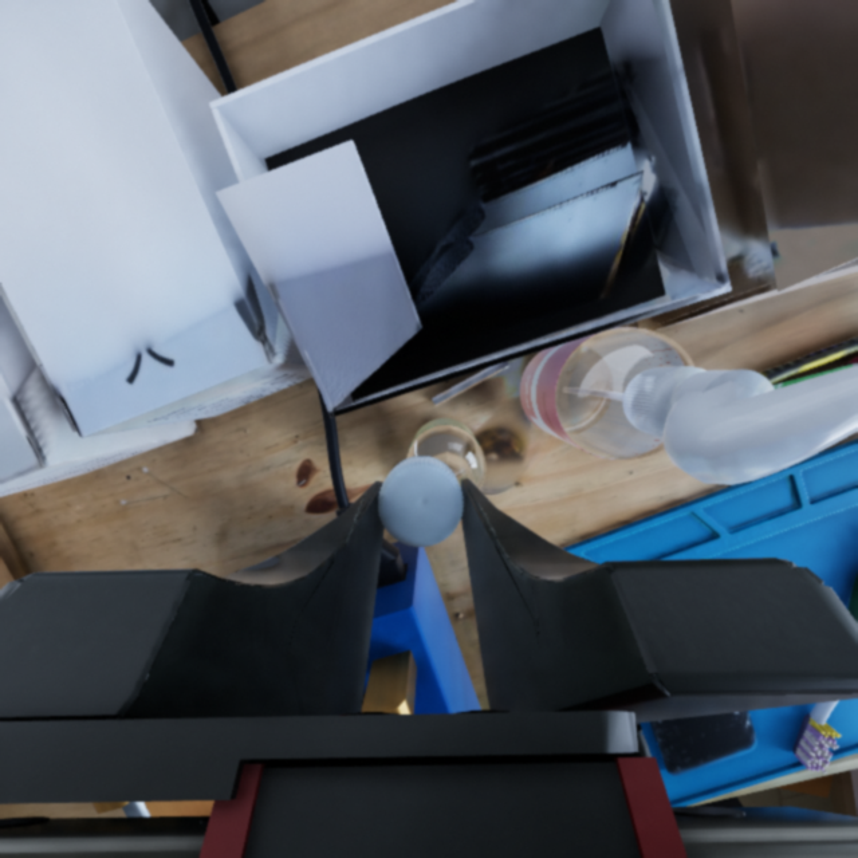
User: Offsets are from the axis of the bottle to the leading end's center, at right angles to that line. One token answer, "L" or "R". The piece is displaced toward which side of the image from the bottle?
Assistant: L

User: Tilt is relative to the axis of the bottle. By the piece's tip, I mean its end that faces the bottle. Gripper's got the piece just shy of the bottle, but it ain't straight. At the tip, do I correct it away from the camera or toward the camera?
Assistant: Toward

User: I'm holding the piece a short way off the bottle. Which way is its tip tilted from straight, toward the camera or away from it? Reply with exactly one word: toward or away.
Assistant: away
